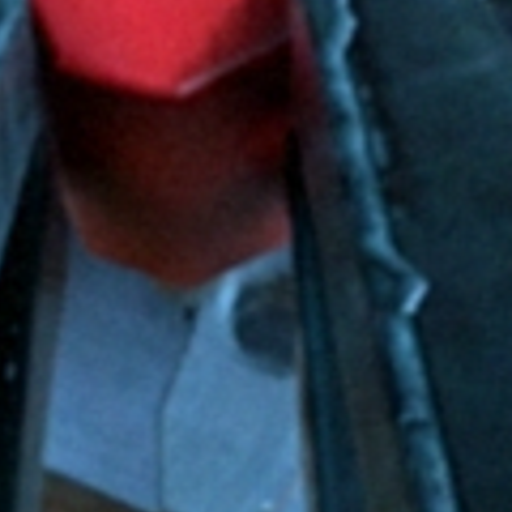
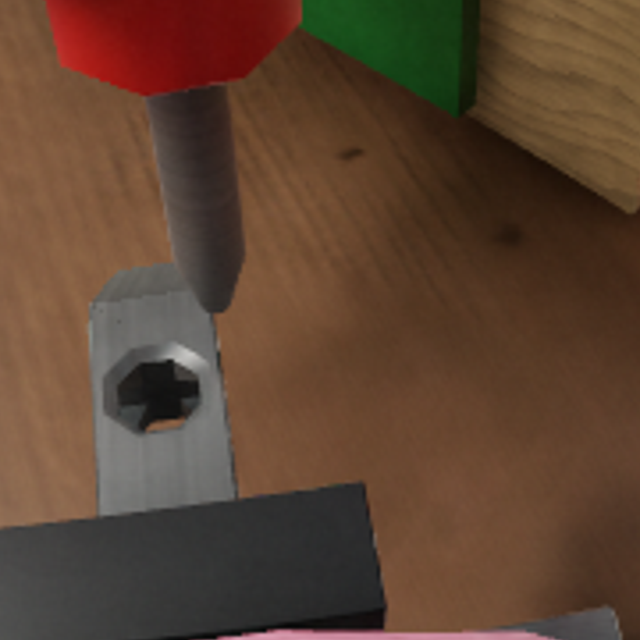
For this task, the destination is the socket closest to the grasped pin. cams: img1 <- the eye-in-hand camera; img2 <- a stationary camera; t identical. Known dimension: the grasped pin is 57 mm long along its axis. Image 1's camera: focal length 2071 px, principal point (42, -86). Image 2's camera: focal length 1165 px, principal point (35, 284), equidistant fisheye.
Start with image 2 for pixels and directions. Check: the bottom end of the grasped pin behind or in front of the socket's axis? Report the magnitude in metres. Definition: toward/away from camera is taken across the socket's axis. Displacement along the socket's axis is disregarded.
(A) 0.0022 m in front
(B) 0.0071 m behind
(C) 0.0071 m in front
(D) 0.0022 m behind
D
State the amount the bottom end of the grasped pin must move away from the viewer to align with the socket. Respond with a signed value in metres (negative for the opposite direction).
-0.0022
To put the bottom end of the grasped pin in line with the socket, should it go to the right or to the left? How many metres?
0.0060 m left
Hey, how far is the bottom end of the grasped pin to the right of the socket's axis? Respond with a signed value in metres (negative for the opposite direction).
0.0060
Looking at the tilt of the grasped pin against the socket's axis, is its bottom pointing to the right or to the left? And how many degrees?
1 degree left
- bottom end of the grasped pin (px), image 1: (191, 290)
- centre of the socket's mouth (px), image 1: (277, 314)
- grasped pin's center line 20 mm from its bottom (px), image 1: (185, 199)
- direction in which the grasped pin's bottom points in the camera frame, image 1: [0.08, 0.45, 0.89]
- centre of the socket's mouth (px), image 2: (156, 388)
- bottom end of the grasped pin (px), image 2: (215, 303)
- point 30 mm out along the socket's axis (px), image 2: (90, 112)
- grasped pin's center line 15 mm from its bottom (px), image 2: (196, 164)
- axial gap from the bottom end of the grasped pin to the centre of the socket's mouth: 0.0065 m
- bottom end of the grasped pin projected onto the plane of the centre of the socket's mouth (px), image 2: (223, 353)
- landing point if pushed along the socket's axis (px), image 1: (191, 316)
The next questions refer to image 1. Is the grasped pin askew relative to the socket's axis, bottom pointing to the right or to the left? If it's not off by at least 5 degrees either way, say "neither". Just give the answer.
neither
